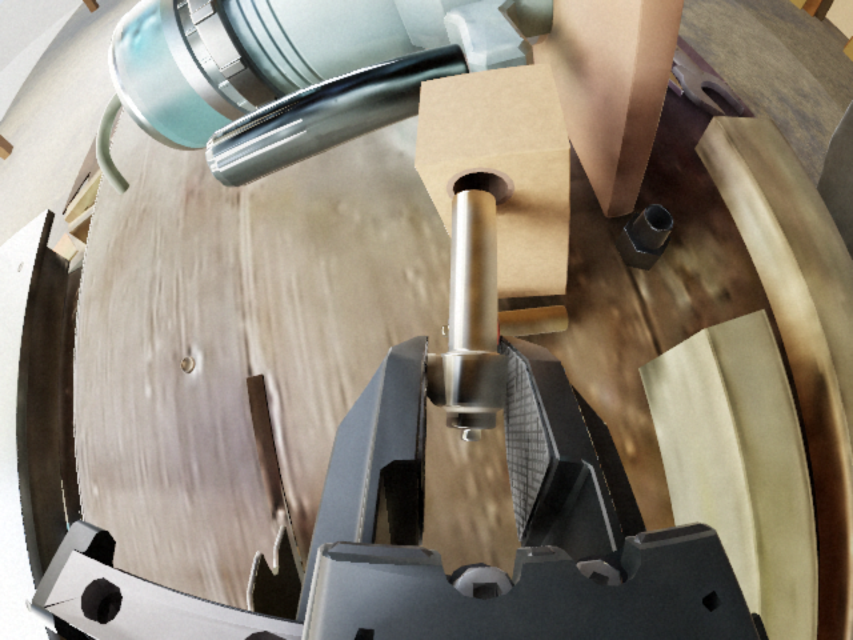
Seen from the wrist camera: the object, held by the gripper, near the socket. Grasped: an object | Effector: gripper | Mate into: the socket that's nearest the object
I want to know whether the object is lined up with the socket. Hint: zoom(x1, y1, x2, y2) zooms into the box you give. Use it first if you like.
zoom(330, 140, 580, 390)
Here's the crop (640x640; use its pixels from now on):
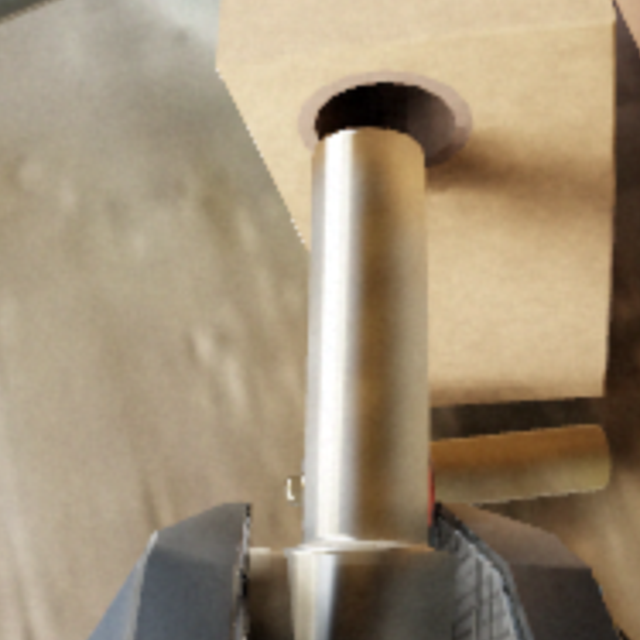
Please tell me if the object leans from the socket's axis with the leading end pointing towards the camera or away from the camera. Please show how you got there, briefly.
Leading end at (368, 152)
30 mm back along its center line: (366, 426)
If it were straight, that would be at (370, 415)
The difference has a component of 12.5 px away from the camera
At about 3.76 px/mm, that's 12.5 / 3.76 = 3.3 mm
Its tail end leans asin(3.3 / 30) = 6° that way, so its leading end points towards the camera
Answer: towards
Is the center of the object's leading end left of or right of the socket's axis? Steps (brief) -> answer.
Leading end at (368, 152), socket at (385, 126)
Gap along the axis ≈ 1.8 mm
Pushed straight in, it lands at (367, 139)
Its miss has a component of 17.8 px left
Scale that way ≈ 9.41 px/mm
Offset = 17.8 / 9.41 = 1.9 mm
Answer: left
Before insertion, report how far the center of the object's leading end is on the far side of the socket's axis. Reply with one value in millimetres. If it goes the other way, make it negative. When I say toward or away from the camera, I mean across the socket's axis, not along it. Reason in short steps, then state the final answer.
Leading end at (368, 152), socket at (385, 126)
Gap along the axis ≈ 1.8 mm
Pushed straight in, it lands at (367, 139)
Its miss has a component of 13.2 px away from the camera
Scale that way ≈ 5.55 px/mm
Offset = 13.2 / 5.55 = 2.4 mm
Answer: 2.4
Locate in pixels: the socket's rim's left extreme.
(313, 127)
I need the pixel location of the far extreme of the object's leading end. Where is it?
(369, 179)
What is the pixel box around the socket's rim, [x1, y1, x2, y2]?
[314, 82, 455, 165]
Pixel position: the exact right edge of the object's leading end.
(424, 153)
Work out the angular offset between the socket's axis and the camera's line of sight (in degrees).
53°
